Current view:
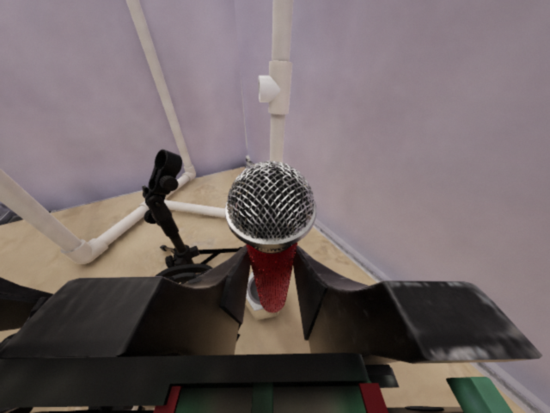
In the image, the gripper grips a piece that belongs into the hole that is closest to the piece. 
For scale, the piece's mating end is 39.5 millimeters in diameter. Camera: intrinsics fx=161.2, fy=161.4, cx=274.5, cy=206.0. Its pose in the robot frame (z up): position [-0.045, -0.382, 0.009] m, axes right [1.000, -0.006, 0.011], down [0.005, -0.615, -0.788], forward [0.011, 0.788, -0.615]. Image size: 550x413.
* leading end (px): [272, 298]
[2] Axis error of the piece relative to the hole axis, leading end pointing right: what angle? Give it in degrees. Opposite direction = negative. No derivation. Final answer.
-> 1
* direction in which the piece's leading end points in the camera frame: [0.00, 0.68, 0.73]
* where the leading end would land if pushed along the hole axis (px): [272, 300]
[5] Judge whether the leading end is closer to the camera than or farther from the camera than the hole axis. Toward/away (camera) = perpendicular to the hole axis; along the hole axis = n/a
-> closer
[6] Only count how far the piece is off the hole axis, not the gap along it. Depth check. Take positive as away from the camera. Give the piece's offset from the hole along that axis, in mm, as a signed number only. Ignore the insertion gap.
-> -20
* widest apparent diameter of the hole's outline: 28 px
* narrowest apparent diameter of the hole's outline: 26 px
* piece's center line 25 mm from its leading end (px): [272, 293]
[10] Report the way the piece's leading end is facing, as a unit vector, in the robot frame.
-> [0.01, 0.16, -0.99]
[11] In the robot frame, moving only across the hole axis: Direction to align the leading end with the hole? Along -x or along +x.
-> -x
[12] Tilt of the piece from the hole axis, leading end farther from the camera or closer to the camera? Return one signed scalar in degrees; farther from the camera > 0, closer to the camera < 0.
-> 9
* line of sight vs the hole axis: 26 degrees
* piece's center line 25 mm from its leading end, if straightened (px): [273, 290]
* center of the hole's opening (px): [263, 287]
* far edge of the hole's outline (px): [263, 274]
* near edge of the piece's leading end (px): [273, 312]
